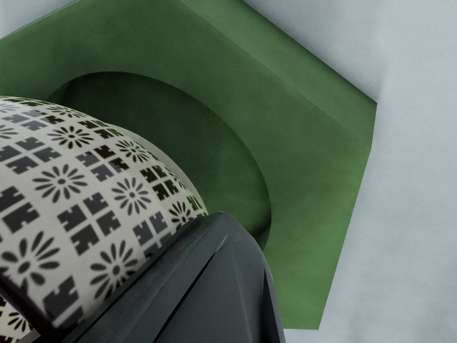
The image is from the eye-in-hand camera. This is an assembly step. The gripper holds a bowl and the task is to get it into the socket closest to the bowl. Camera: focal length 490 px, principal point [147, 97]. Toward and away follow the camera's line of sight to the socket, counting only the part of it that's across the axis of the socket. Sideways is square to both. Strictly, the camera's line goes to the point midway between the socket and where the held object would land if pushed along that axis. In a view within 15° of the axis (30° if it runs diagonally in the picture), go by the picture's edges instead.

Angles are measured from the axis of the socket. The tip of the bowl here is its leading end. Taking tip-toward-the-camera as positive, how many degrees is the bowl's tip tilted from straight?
2.8 degrees
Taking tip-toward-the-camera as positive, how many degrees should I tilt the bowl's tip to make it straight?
-2.8 degrees
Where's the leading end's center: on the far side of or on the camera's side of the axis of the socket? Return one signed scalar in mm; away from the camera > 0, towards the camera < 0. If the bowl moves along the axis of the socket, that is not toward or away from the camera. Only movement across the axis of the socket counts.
-5.1
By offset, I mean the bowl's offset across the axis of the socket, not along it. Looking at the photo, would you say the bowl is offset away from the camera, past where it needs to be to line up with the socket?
No
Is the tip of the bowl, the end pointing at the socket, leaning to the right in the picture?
Yes
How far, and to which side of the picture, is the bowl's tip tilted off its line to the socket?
4.2° to the right
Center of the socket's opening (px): [141, 189]
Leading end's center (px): [124, 205]
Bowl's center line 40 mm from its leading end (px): [22, 321]
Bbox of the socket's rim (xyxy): [34, 71, 270, 286]
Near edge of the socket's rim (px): [203, 103]
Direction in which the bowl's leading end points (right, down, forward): [0.50, -0.45, 0.74]
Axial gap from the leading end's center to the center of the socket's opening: 13.1 mm
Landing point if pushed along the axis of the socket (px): [144, 177]
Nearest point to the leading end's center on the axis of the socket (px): [120, 217]
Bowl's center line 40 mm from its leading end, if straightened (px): [35, 327]
